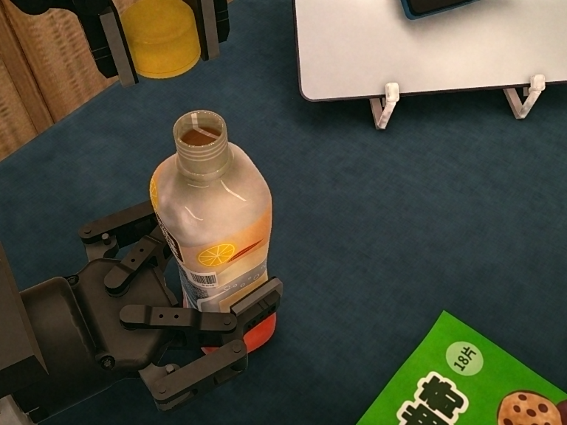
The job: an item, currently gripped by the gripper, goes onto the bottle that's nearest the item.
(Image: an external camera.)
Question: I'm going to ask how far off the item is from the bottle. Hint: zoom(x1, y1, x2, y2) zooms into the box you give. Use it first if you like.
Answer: zoom(50, 0, 290, 240)
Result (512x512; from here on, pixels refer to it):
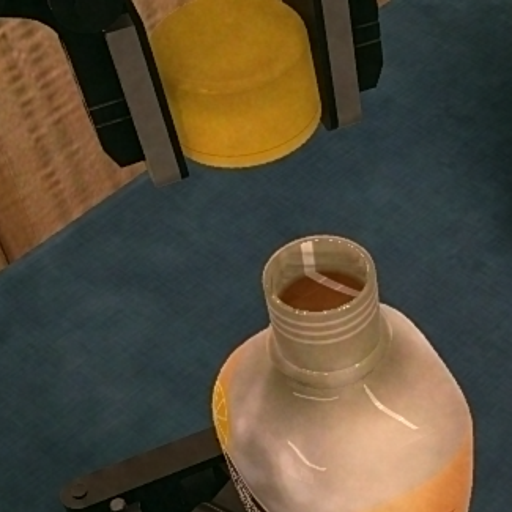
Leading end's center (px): (244, 117)
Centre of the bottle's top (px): (319, 274)
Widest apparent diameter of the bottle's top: 114 px
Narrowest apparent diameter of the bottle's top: 81 px
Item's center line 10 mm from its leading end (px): (234, 75)
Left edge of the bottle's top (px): (262, 283)
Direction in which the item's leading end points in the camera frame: [0.03, 0.60, 0.80]
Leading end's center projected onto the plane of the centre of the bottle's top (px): (275, 277)
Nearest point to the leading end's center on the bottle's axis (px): (294, 114)
